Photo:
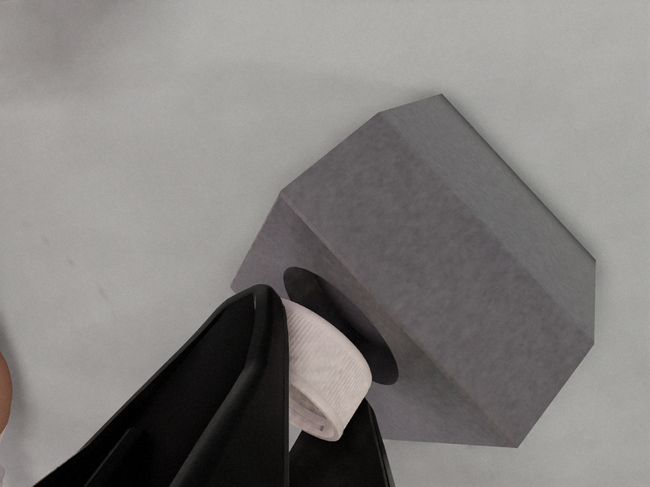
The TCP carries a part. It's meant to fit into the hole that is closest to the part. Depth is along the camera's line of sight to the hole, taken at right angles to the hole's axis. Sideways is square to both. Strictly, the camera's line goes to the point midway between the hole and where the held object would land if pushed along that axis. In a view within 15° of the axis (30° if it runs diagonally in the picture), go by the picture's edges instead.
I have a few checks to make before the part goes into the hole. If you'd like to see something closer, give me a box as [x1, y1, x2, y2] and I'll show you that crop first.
[240, 170, 500, 430]
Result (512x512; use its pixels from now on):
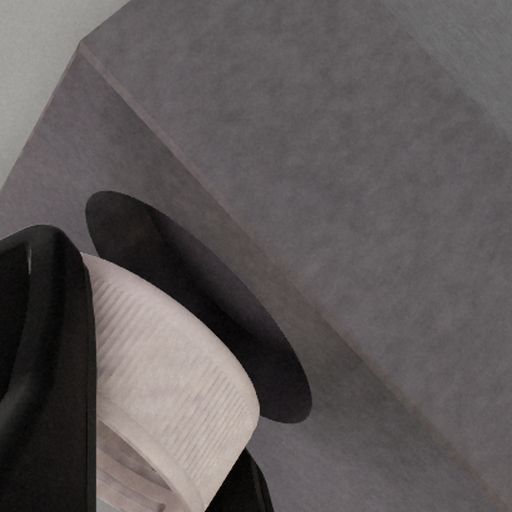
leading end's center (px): (149, 336)
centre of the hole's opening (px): (192, 309)
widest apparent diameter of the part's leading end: 271 px
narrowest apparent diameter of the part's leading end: 91 px
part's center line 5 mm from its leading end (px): (122, 373)
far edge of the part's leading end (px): (121, 366)
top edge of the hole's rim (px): (87, 200)
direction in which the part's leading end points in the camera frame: [0.56, -0.69, 0.46]
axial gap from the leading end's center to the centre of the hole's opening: 6.0 mm
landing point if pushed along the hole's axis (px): (187, 299)
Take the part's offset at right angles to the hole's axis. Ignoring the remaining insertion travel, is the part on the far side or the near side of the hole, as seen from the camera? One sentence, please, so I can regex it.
It is on the near side.
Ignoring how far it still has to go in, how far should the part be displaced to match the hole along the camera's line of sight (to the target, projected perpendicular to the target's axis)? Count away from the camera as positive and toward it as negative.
+1.1 mm
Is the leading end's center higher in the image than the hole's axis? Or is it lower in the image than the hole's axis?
higher
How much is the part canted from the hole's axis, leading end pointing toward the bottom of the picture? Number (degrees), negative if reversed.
-9
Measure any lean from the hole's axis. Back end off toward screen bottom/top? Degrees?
Toward screen bottom, 9°
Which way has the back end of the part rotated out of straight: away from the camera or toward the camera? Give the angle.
Toward the camera, 3°
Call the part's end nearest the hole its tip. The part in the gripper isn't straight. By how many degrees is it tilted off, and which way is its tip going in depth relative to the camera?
3°, tip away from the camera
